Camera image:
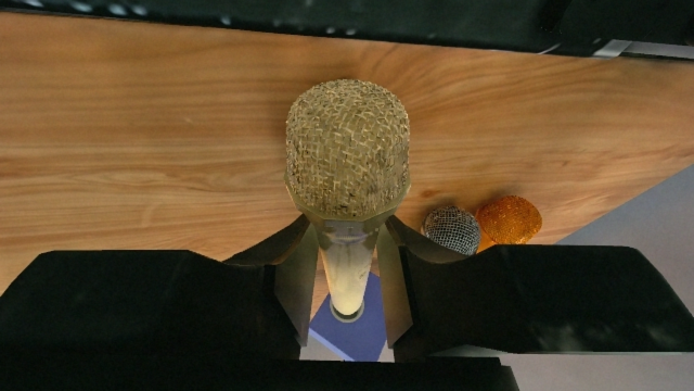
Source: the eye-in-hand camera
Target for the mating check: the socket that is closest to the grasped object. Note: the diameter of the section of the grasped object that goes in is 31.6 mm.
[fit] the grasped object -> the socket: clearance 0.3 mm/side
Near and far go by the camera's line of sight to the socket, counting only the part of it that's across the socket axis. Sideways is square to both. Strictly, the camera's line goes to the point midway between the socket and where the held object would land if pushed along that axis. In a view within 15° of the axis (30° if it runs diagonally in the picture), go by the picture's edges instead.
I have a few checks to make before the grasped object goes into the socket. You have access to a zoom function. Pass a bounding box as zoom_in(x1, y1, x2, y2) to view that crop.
zoom_in(310, 240, 420, 350)
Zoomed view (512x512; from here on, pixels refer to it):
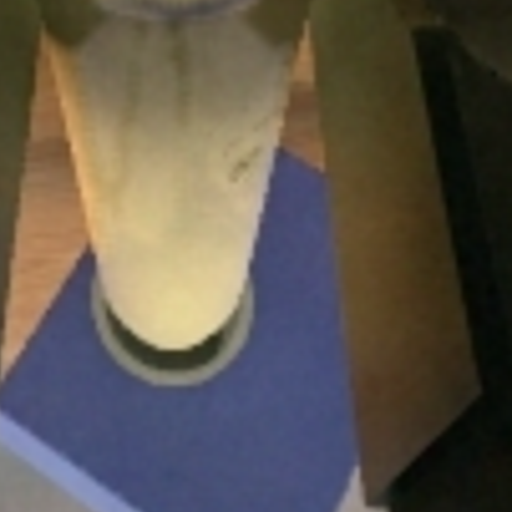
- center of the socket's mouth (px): [173, 295]
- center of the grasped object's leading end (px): [173, 291]
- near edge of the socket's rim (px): [144, 365]
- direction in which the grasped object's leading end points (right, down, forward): [0.00, 0.62, 0.79]
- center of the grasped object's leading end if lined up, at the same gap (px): [174, 293]
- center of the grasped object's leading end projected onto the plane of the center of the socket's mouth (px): [172, 293]

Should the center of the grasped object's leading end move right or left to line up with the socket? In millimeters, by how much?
right, 0.3 mm

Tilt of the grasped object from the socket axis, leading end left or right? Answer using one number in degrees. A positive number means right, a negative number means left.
6
